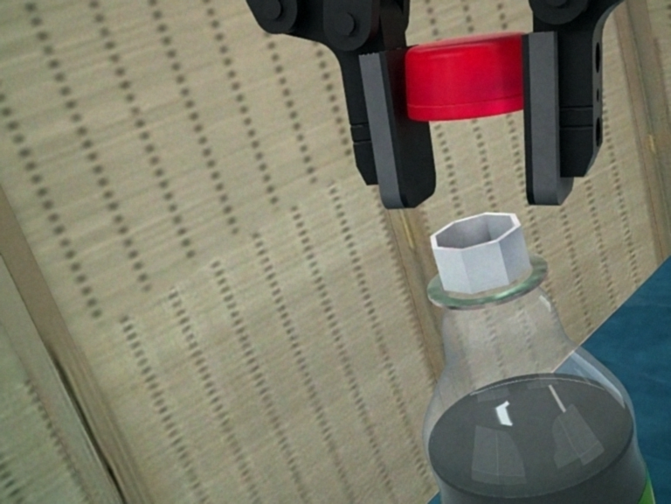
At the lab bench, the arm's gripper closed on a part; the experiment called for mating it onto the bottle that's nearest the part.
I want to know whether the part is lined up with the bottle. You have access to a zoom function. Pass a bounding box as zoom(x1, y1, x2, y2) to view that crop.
zoom(271, 0, 671, 400)
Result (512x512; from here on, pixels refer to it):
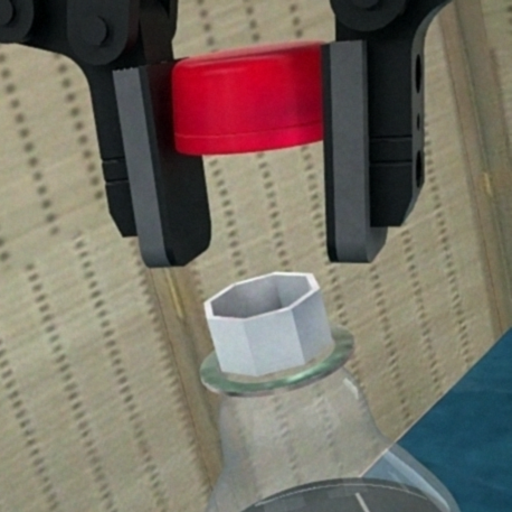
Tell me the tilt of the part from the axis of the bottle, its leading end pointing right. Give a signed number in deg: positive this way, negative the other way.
-8.9
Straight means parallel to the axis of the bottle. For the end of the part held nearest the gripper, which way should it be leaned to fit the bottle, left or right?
left
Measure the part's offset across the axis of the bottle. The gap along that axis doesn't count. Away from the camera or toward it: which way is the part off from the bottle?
toward
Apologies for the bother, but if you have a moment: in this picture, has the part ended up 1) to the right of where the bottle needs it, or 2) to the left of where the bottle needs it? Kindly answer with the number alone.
1
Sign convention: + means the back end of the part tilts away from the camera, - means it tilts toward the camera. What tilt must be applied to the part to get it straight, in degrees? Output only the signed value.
-4.2
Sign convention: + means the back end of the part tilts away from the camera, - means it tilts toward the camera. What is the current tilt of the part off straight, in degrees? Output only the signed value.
+4.2
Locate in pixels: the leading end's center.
[259, 140]
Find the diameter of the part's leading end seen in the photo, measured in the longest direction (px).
170 px
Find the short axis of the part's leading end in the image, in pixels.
22 px
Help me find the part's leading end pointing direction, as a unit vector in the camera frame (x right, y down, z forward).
[0.14, 0.95, 0.28]
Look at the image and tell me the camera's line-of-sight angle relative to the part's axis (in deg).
82.5°
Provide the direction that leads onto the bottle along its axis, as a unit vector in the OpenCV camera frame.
[0.30, 0.90, 0.33]
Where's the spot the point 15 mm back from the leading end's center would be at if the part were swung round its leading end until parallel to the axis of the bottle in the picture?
[239, 59]
